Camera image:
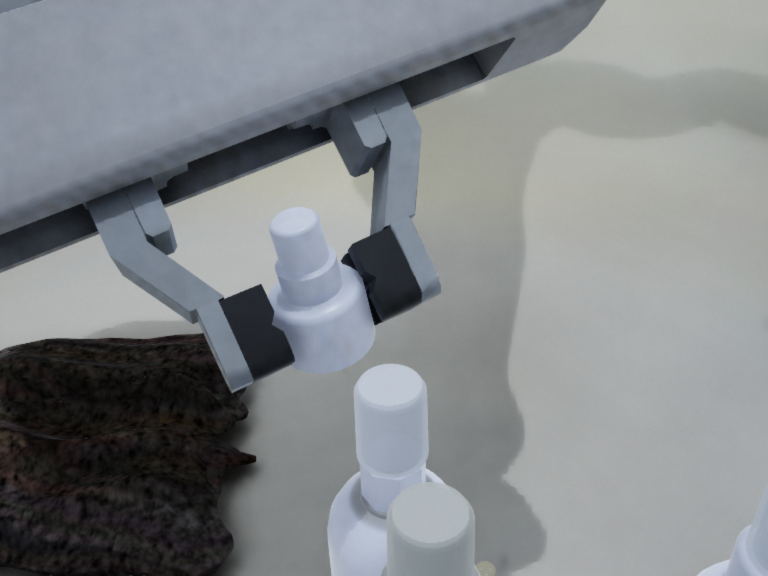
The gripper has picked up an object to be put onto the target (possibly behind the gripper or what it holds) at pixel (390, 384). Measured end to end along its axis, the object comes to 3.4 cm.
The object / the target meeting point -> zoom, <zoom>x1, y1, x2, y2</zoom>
<zoom>200, 160, 510, 470</zoom>
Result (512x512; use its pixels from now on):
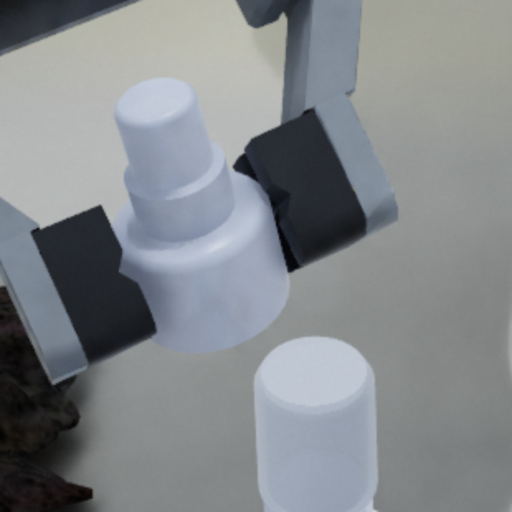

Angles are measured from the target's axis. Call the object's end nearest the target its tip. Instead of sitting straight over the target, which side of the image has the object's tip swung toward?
Right

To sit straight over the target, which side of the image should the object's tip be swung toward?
Left

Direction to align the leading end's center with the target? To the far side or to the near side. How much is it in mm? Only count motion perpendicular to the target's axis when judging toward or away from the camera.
Near side, 2.7 mm

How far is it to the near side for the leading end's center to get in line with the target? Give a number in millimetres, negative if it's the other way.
2.7

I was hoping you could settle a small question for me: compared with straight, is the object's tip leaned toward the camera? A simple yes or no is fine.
No

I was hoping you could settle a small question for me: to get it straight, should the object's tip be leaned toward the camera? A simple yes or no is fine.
Yes
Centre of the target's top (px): [313, 369]
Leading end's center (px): [212, 296]
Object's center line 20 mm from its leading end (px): [179, 185]
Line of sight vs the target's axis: 49.6°
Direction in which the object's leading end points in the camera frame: [0.17, 0.76, 0.63]
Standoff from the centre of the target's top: 12.3 mm
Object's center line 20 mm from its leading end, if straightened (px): [202, 174]
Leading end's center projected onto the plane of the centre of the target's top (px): [218, 363]
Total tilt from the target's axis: 10.0°
